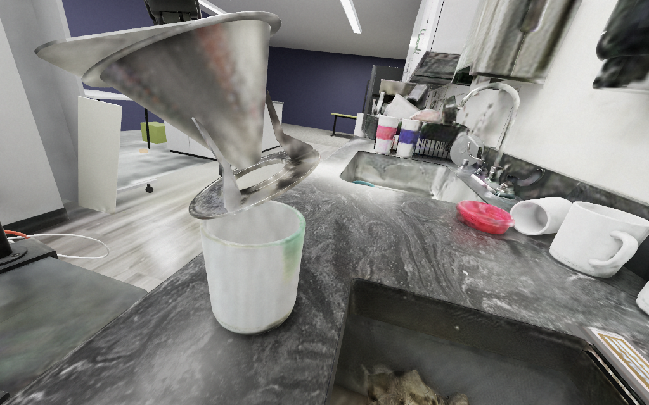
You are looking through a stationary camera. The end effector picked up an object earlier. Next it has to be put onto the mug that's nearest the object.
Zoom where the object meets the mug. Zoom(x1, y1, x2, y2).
zoom(110, 0, 390, 280)
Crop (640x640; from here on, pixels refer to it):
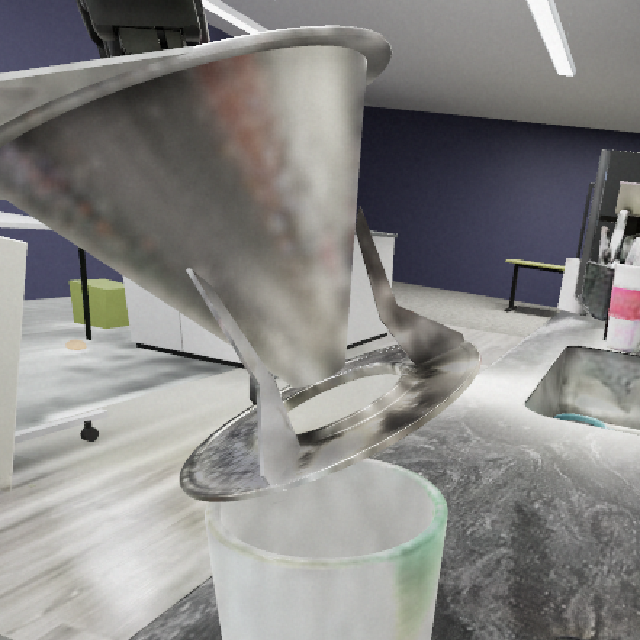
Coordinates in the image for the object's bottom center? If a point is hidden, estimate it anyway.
(335, 407)
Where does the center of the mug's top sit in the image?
(334, 499)
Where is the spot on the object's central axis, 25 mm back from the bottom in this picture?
(298, 335)
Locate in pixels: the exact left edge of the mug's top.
(206, 499)
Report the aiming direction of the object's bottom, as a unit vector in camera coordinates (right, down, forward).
[0.31, 0.83, 0.47]
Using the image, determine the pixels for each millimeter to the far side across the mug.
1.3
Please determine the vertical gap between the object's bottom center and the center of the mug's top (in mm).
34
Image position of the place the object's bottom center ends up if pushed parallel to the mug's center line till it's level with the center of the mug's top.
(334, 501)
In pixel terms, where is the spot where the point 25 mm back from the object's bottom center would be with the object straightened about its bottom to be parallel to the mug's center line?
(336, 330)
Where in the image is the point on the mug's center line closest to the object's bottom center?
(335, 406)
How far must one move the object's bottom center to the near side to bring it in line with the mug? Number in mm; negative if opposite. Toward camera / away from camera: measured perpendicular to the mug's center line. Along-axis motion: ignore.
-1
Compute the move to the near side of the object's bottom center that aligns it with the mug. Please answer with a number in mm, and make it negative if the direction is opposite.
-1
